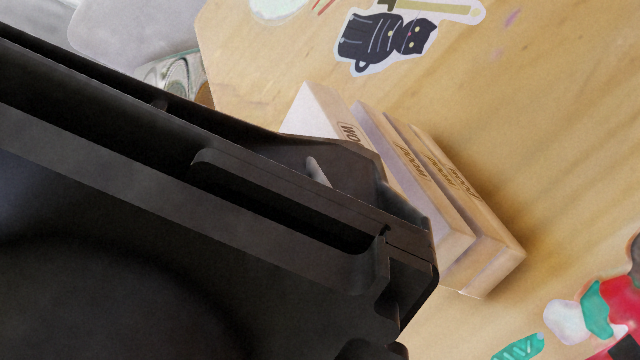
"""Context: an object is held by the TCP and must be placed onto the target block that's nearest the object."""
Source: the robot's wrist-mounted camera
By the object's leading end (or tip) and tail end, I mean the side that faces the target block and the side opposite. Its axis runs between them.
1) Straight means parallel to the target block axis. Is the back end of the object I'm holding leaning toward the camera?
No.
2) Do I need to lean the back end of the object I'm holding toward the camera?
Yes.
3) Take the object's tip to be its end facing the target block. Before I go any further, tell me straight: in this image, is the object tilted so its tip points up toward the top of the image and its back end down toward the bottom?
Yes
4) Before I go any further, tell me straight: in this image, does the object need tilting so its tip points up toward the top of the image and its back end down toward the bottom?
No
